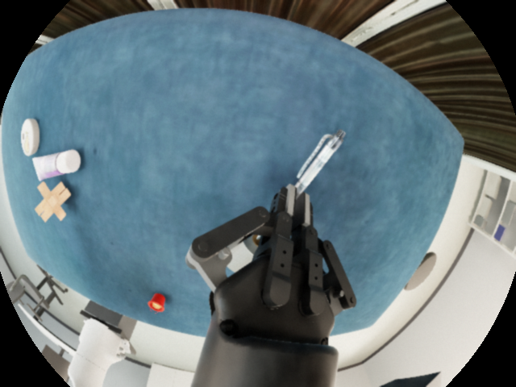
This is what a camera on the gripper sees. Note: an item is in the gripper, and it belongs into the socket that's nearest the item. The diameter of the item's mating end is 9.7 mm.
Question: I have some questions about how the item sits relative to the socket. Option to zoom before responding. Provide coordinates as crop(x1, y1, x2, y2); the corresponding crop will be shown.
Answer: crop(210, 190, 310, 290)
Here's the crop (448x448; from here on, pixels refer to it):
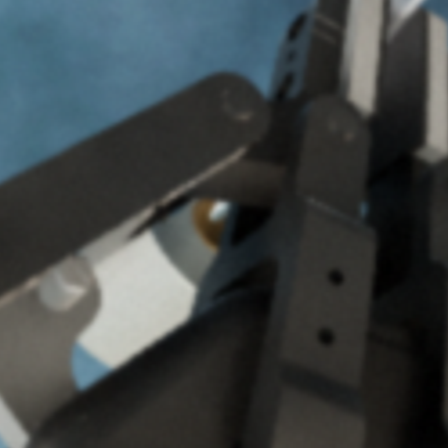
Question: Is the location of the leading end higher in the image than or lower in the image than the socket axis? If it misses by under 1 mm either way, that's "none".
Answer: Higher
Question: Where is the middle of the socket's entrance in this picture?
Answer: (219, 226)
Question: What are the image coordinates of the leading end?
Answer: (215, 216)
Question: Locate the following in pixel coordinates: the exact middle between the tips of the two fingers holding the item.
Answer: (374, 44)
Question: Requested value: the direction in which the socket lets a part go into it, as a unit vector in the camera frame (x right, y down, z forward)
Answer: [-0.60, 0.63, 0.48]
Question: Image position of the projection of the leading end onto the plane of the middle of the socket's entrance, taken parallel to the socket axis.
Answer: (211, 219)
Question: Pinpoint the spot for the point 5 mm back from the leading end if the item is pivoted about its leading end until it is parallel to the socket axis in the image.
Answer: (227, 206)
